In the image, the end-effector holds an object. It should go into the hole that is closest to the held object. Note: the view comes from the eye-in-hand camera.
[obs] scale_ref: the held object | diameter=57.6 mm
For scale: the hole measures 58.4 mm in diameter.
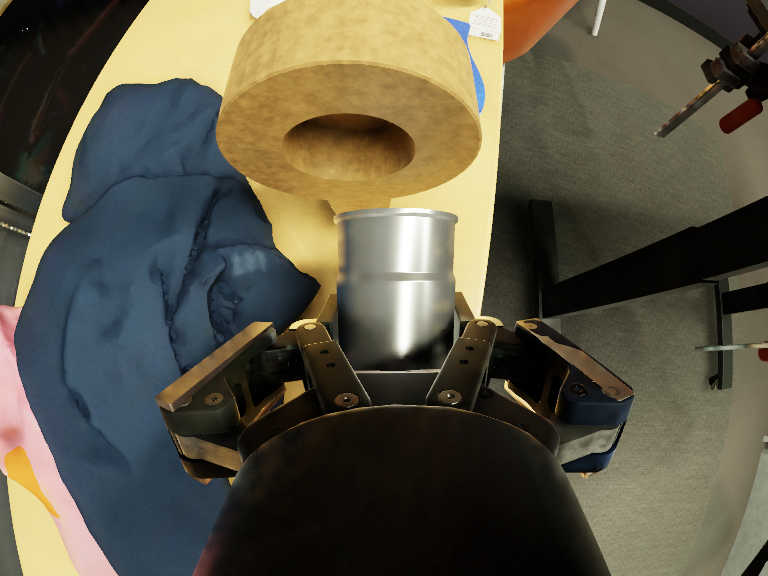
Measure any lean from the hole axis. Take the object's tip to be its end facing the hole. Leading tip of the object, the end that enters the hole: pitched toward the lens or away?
Toward the lens
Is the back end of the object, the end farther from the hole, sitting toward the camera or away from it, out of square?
Away from it
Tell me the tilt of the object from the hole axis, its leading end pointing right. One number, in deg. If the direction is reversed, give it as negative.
0
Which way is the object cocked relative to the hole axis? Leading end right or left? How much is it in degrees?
0 degrees
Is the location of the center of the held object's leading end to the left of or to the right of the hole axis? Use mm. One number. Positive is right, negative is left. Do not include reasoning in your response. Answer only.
+22
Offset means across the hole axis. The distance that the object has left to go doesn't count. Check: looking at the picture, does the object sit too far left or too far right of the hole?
Too far right
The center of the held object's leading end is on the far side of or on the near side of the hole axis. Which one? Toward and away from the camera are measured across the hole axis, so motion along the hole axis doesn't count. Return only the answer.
Far side
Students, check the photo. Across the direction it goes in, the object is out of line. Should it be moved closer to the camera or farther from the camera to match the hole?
Closer
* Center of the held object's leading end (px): (395, 218)
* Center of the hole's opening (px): (348, 152)
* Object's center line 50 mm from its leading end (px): (395, 325)
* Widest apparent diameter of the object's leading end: 124 px
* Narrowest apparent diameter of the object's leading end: 18 px
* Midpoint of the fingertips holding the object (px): (395, 309)
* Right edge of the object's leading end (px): (456, 219)
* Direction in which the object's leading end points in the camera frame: [0.00, -1.00, -0.05]
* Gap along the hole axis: 23 mm
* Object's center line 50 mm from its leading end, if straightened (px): (396, 326)
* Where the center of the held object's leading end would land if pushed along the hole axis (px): (395, 173)
